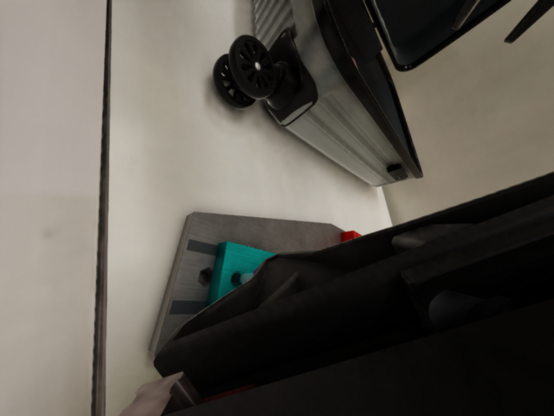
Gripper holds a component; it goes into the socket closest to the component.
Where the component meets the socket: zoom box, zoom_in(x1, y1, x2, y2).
zoom_in(180, 220, 280, 320)
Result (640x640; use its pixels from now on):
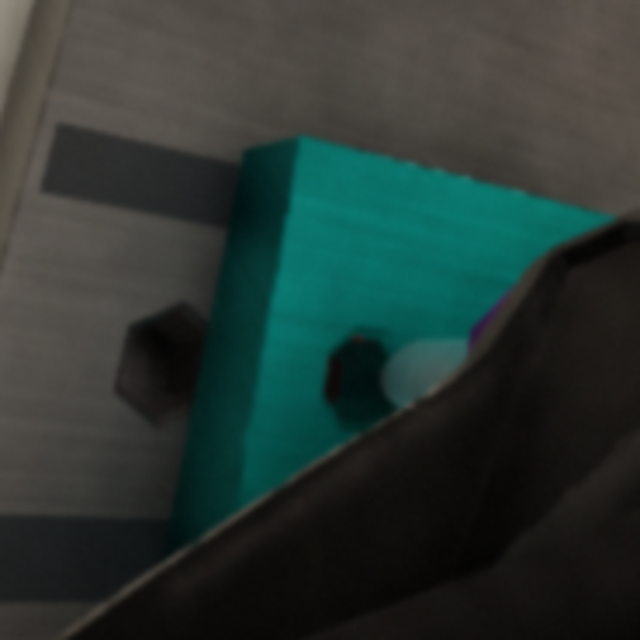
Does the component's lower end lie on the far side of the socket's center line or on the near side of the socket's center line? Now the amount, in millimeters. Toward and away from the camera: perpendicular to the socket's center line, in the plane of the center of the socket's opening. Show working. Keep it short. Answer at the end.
Leading end at (398, 377), socket at (366, 378)
Gap along the axis ≈ 3.9 mm
Pushed straight in, it lands at (379, 377)
Its miss has a component of 13.1 px to the far side
Scale that way ≈ 7.16 px/mm
Offset = 13.1 / 7.16 = 1.8 mm
Final answer: 1.8 mm to the far side
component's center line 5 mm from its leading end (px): (424, 378)
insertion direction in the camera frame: [-0.71, 0.25, 0.66]
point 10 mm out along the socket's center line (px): (417, 379)
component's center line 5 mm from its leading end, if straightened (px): (424, 377)
